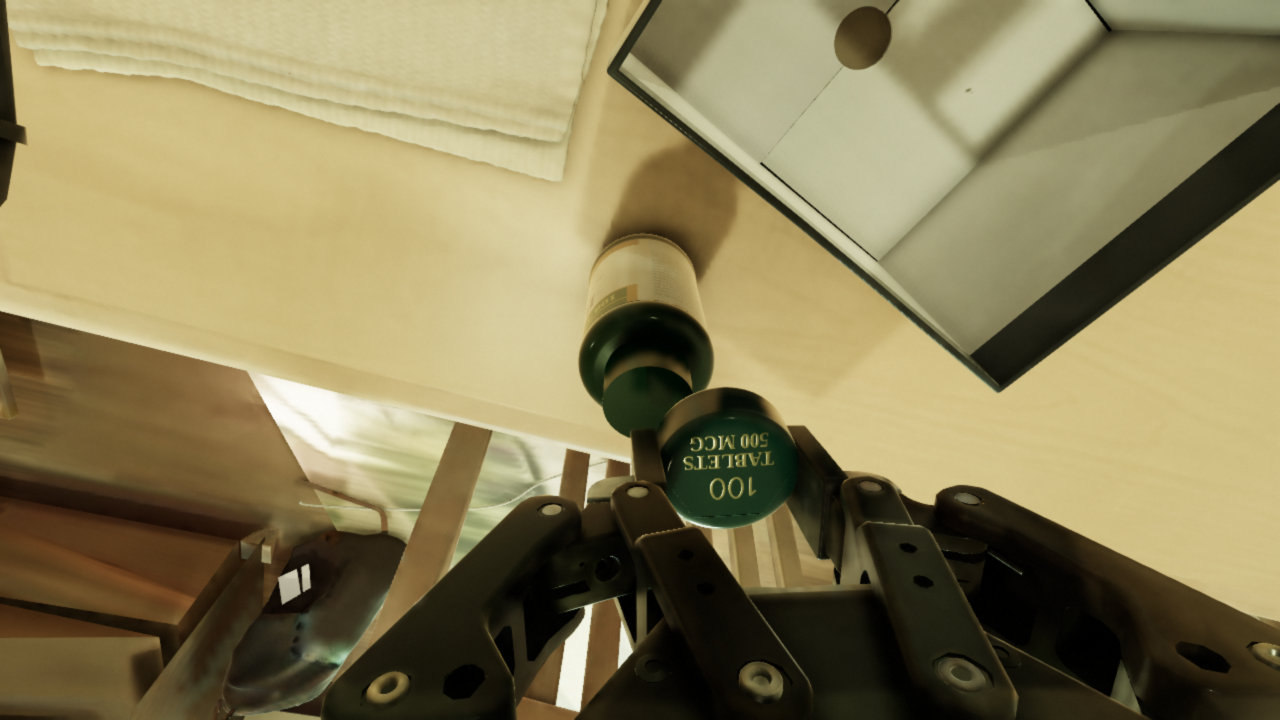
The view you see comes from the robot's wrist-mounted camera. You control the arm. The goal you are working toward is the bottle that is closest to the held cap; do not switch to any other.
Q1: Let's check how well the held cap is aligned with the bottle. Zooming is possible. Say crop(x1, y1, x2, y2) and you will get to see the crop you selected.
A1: crop(590, 290, 920, 620)
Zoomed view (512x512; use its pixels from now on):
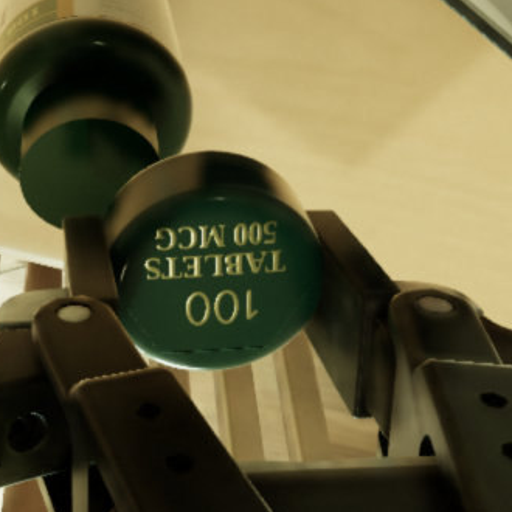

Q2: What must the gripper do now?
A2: Swing the held cap's rear end 5.4° away from the viewer, pivoting on its leading end. Move the held cap 21 mm to the left. Then slide it straight on.

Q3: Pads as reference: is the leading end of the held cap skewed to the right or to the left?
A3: Right

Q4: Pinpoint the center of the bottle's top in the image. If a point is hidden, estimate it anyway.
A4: (91, 178)

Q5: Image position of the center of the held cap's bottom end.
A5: (202, 239)

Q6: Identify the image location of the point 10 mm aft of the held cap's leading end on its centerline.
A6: (209, 271)

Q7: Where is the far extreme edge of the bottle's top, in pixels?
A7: (100, 234)

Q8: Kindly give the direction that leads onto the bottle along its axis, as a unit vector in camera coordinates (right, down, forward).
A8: [-0.02, -0.53, 0.85]

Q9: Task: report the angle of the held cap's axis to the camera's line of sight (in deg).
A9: 35.8

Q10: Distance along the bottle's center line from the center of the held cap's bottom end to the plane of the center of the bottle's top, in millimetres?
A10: 24 mm

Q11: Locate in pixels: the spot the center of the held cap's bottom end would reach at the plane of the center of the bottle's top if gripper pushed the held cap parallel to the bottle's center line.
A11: (186, 166)
